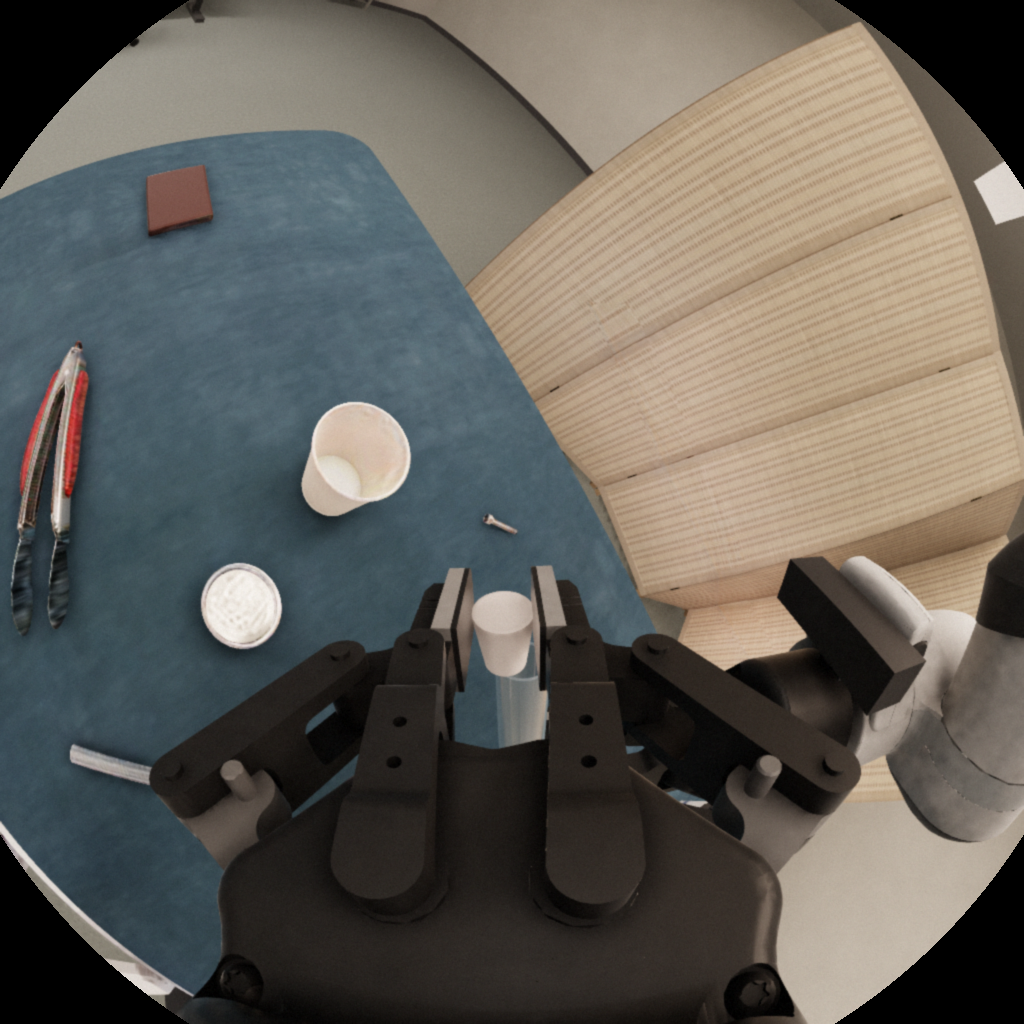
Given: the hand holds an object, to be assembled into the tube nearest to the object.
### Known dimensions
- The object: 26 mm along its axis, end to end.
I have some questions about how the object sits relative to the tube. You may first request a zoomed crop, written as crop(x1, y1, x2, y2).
crop(440, 540, 590, 690)
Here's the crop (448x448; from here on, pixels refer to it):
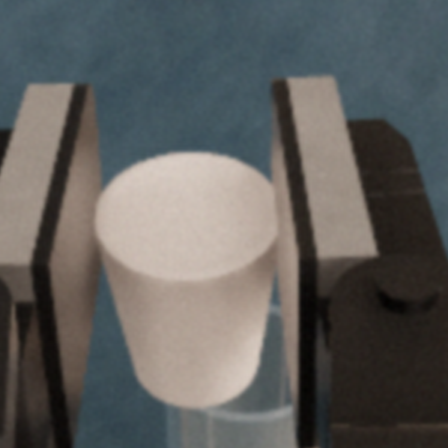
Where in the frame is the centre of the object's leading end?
(196, 363)
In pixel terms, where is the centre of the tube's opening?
(248, 356)
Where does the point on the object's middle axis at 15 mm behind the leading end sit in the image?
(191, 280)
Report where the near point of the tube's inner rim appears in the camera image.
(249, 410)
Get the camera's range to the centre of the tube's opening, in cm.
15.8 cm
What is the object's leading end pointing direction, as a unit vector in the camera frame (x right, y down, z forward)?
[0.02, 0.87, 0.50]
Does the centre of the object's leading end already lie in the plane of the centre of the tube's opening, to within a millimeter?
Yes
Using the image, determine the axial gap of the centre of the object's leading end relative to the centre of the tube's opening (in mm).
0.7
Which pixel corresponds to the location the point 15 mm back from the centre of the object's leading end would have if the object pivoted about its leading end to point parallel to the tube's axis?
(194, 273)
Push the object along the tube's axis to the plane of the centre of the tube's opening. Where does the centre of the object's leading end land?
(196, 367)
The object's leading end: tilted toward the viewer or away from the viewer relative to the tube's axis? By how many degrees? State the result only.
5.1° away
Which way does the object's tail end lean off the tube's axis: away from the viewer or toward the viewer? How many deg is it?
5.1° toward
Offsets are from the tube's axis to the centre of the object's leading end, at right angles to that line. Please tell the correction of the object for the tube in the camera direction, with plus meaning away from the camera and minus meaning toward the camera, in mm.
+2.0 mm
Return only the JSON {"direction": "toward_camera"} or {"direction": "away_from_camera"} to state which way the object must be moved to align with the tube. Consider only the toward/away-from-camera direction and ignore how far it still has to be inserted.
{"direction": "away_from_camera"}
